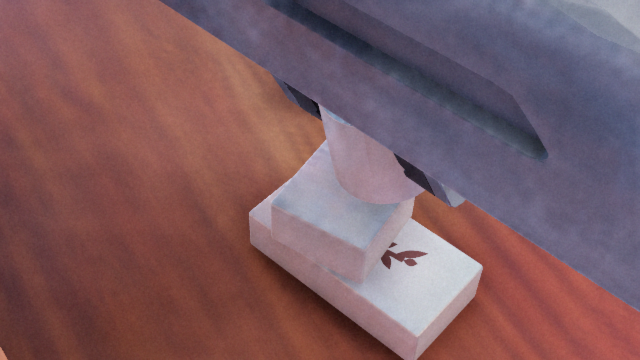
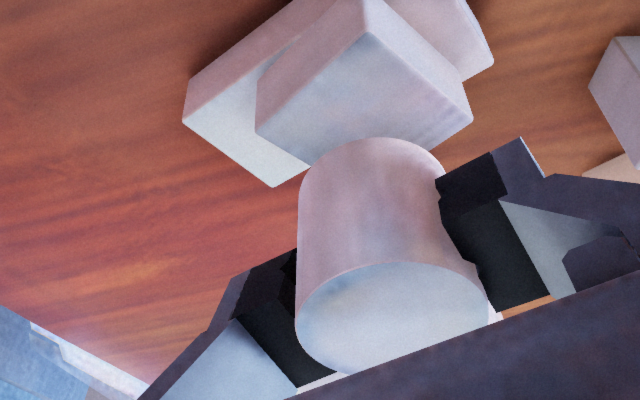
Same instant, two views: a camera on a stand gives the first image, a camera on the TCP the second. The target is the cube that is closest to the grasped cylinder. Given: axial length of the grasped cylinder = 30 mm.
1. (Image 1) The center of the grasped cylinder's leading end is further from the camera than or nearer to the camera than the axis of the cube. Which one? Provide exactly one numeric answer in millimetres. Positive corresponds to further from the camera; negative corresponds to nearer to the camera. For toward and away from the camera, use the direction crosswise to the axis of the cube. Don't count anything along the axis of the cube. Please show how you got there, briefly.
Image 1: leading end at [387, 160], cube at [345, 190]
Image 2: leading end at [373, 199], cube at [364, 127]
Let g be the gap along the axis, d the offset away from image 1's camera, and s the offset to the right in image 1
s ≈ 10.4 mm
In image 1 it looks 8.8 mm out along the axis: 0.66 g + 0.75 d - 0.03 s = 8.8
In image 2 it looks -0.2 mm across the axis (right is positive): 0.89 d - 0.45 s = -0.2
Solving: g = 8.1 mm, d = 5.0 mm
Answer: 5.0
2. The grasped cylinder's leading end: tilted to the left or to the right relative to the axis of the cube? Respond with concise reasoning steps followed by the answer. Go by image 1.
Leading end at [387, 160]
10 mm back along its center line: [383, 136]
If it were straight, that would be at [390, 134]
The difference has a component of 6.8 px to the left
At about 3.9 px/mm, that's 6.8 / 3.9 = 1.7 mm
Its back end leans asin(1.7 / 10) = 10° that way, so its leading end points to the right
Answer: Right
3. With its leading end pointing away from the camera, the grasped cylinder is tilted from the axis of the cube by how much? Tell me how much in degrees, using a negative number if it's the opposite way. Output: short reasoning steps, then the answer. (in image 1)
Leading end at [387, 160]
10 mm back along its center line: [383, 136]
If it were straight, that would be at [390, 134]
The difference has a component of 2.4 px nearer to the camera
At about 2.75 px/mm, that's 2.4 / 2.75 = 0.9 mm
Its back end leans asin(0.9 / 10) = 5° that way, so its leading end points further from the camera
Answer: 5
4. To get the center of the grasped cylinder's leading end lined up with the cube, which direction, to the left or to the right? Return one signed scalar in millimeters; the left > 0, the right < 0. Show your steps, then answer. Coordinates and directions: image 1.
Leading end at [387, 160], cube at [345, 190]
Gap along the axis ≈ 8.0 mm
Pushed straight on, it lands at [384, 180]
Its miss has a component of 38.4 px to the right
Scale that way ≈ 3.69 px/mm
Offset = 38.4 / 3.69 = 10.4 mm
Answer: 10.4
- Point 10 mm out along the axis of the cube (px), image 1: [347, 165]
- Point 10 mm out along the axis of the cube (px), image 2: [369, 167]
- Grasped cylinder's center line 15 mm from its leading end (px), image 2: [381, 255]
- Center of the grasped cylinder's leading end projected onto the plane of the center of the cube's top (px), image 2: [369, 168]
